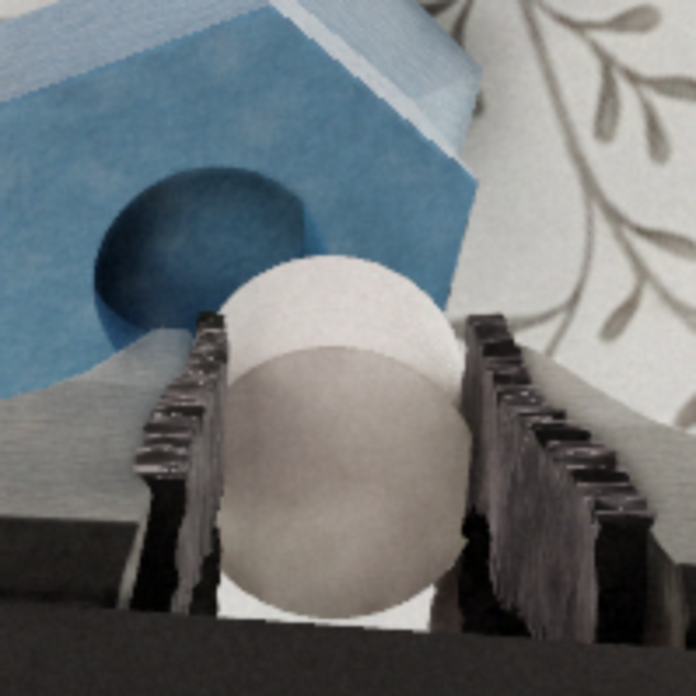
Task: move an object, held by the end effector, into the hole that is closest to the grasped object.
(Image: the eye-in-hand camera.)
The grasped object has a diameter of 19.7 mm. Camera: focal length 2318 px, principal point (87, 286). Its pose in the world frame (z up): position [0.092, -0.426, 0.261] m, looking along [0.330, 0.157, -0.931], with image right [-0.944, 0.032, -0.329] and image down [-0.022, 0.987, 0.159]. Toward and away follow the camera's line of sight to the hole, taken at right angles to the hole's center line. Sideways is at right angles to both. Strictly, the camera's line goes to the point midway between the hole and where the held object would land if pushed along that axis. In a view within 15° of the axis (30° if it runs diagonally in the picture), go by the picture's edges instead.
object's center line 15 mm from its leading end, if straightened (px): (371, 467)
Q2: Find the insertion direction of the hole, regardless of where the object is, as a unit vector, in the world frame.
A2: [0.40, -0.20, -0.89]
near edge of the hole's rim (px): (164, 177)
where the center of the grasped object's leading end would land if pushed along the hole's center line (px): (266, 255)
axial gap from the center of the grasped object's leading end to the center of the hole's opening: 28.3 mm
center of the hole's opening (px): (212, 280)
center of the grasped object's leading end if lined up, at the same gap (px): (266, 411)
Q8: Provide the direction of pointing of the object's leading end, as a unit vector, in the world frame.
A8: [0.24, -0.14, -0.96]
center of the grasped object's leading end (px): (329, 382)
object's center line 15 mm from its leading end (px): (331, 456)
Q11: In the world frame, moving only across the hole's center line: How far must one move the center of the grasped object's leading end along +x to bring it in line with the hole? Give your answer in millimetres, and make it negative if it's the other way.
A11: 4.4
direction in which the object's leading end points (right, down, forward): [0.09, -0.30, 0.95]
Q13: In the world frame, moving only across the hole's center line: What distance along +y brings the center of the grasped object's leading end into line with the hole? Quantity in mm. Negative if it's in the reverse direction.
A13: 2.0
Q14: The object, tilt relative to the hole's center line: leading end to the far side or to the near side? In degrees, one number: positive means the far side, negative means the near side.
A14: 7
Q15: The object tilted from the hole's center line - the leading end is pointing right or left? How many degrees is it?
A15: 8 deg right
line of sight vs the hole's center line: 22 deg
